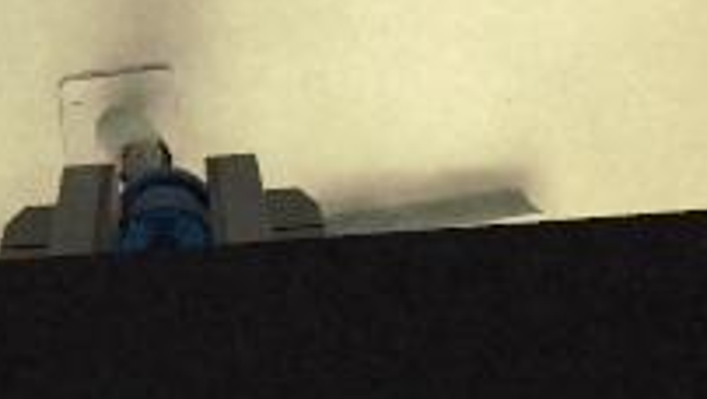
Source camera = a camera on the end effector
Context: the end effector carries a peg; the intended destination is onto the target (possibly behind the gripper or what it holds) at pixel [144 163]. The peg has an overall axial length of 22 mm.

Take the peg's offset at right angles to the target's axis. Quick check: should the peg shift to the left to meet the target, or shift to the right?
It should shift to the left.
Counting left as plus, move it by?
2 mm
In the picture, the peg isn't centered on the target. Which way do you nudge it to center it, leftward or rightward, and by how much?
Leftward, 2 mm
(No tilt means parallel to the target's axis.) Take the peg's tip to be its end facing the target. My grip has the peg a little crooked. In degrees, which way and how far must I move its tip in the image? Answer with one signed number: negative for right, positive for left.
13°
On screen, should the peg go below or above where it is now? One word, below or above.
above
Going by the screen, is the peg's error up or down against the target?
The error is down on the screen.
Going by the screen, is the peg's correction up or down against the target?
The correction is up on the screen.
